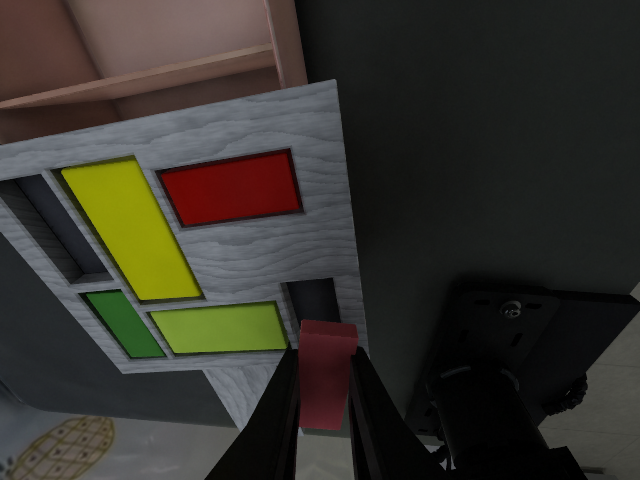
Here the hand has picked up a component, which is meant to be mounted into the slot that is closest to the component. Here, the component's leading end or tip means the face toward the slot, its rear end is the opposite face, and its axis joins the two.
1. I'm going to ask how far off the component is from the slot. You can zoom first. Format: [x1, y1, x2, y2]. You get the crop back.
[180, 200, 420, 440]
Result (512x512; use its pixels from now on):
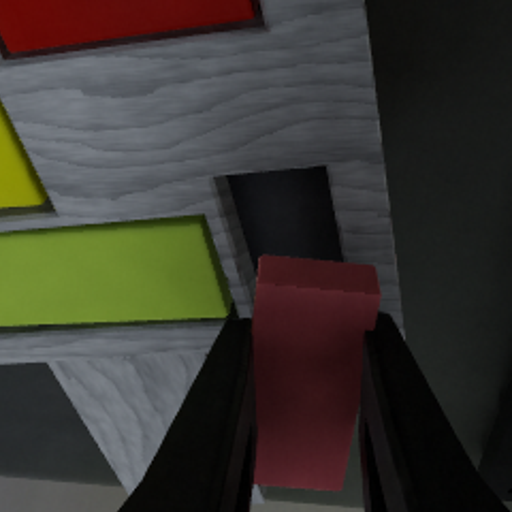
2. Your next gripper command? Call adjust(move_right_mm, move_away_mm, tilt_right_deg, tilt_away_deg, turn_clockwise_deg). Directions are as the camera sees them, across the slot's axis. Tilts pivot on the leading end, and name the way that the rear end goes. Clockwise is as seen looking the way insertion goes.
adjust(-3.8, -2.5, -3, 11, -16)
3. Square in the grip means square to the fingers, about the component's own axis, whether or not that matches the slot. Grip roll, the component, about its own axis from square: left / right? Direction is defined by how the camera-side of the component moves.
right
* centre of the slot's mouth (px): (289, 261)
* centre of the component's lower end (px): (302, 360)
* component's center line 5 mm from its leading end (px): (302, 384)
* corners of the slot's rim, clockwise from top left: (209, 177), (327, 166), (358, 331), (259, 337)
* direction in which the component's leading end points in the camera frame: [0.00, -0.34, 0.94]
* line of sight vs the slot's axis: 48 deg
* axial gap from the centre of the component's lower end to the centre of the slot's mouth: 20 mm
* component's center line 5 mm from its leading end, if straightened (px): (301, 387)
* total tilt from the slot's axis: 11 deg
